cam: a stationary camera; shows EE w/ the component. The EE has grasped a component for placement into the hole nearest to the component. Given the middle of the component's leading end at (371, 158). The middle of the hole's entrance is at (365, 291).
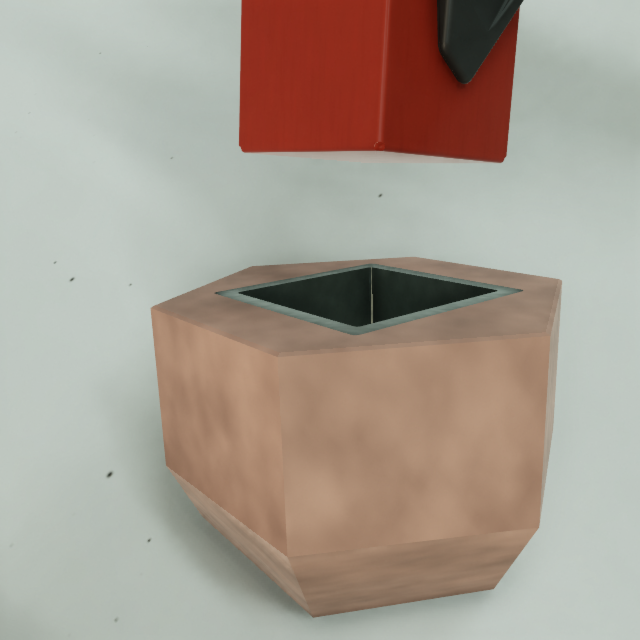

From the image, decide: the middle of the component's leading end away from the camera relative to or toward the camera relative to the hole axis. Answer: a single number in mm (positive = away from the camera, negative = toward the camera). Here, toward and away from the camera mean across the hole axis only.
1.2

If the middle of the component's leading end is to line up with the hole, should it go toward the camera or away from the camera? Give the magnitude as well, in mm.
toward, 1.2 mm

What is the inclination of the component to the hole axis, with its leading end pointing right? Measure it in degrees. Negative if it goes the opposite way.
-4

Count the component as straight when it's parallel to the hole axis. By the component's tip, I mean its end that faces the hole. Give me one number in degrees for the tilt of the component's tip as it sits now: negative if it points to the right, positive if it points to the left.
+4°

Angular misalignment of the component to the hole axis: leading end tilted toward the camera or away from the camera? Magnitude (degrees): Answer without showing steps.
toward, 4 degrees

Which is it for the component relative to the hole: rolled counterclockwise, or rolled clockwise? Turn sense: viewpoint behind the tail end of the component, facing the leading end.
counterclockwise

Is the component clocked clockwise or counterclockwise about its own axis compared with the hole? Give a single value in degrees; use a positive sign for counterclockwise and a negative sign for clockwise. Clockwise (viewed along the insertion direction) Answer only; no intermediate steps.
5

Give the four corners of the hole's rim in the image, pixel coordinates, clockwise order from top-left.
(236, 292), (370, 267), (499, 290), (357, 327)

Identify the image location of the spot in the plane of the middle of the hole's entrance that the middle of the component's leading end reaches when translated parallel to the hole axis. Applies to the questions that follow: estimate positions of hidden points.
(373, 290)

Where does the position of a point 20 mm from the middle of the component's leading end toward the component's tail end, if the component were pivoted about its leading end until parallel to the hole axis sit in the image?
(371, 77)

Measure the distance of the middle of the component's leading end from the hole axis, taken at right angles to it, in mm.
2.6 mm
